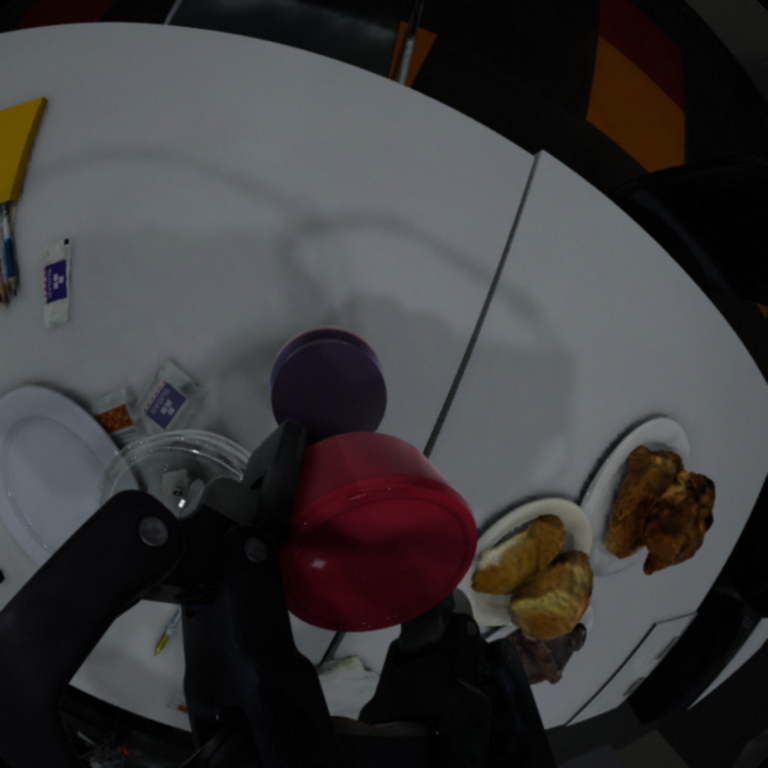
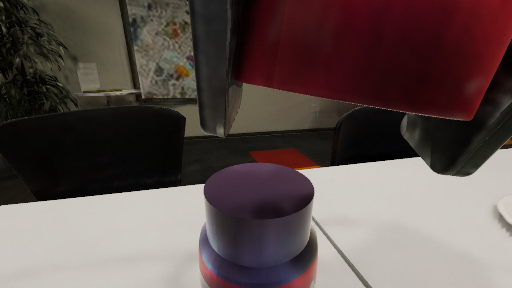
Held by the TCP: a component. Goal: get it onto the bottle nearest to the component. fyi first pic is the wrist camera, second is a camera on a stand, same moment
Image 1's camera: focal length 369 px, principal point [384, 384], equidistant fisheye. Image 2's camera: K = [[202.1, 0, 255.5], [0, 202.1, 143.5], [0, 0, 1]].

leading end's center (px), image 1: [355, 509]
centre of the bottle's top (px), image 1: [329, 400]
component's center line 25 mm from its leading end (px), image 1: [379, 566]
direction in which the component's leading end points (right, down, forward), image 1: [-0.30, -0.27, 0.92]
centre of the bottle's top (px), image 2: [259, 184]
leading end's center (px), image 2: [334, 96]
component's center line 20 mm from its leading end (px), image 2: [359, 6]
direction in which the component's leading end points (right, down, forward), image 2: [-0.16, 0.94, 0.31]
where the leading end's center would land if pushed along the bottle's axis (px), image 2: [320, 212]
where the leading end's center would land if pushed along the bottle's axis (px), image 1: [344, 463]
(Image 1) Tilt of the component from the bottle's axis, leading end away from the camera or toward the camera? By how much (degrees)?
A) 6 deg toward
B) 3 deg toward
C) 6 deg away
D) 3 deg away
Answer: A
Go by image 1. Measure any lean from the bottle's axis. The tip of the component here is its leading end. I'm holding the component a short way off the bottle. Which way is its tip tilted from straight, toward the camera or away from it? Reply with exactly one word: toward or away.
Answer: toward
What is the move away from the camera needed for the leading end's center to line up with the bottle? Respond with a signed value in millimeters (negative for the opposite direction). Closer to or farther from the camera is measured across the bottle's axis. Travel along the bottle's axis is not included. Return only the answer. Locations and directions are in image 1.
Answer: -25.3
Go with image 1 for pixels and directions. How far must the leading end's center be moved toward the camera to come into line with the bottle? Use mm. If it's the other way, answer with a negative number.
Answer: 25.3
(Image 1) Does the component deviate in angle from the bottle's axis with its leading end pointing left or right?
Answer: left
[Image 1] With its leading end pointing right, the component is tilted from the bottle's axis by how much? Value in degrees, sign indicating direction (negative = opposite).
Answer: -6
